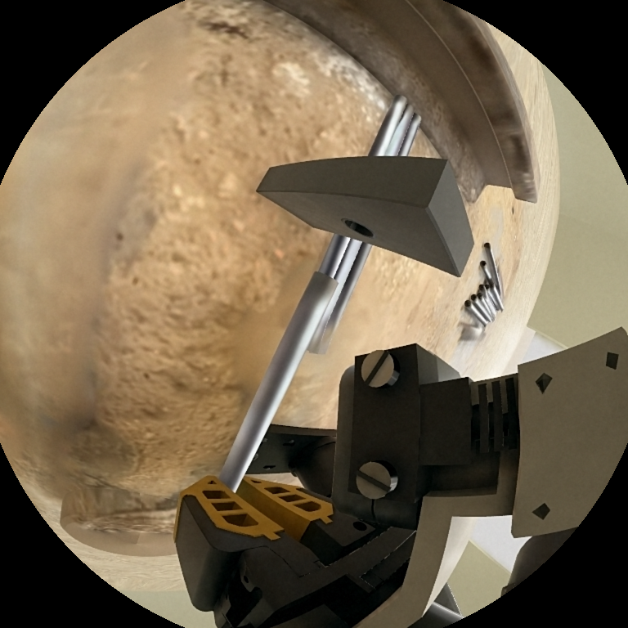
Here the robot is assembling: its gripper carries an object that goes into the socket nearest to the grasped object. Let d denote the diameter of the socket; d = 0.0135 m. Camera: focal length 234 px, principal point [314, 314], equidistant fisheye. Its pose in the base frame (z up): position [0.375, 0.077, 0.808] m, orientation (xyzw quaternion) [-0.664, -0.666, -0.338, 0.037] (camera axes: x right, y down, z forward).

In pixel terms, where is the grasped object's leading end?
[326, 277]
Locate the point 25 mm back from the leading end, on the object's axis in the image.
[299, 332]
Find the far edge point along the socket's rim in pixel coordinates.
[357, 231]
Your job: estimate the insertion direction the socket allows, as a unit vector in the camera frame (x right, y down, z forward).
[0.46, -0.87, -0.16]
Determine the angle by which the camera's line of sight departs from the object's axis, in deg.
80
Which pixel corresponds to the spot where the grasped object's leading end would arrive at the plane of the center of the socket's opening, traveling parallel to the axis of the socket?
[353, 225]
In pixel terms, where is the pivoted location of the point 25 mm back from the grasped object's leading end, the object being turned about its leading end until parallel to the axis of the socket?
[299, 329]
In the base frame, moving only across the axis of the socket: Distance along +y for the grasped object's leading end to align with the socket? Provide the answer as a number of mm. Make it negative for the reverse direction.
+2.0
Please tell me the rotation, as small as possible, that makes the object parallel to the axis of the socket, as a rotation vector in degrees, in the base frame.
[4, 8, 5]
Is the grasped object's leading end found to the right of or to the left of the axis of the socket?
Left
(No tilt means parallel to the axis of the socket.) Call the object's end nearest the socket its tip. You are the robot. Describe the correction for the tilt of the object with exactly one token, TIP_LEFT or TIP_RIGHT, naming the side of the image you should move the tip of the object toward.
TIP_RIGHT
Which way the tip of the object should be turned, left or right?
It should be turned to the right.
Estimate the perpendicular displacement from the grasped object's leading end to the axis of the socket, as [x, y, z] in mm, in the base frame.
[0.9, 2.0, 1.3]
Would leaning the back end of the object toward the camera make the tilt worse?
Yes
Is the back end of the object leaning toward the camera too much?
Yes
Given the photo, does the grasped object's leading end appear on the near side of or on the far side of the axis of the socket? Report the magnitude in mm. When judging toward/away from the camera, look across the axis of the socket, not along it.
0.3 mm to the near side
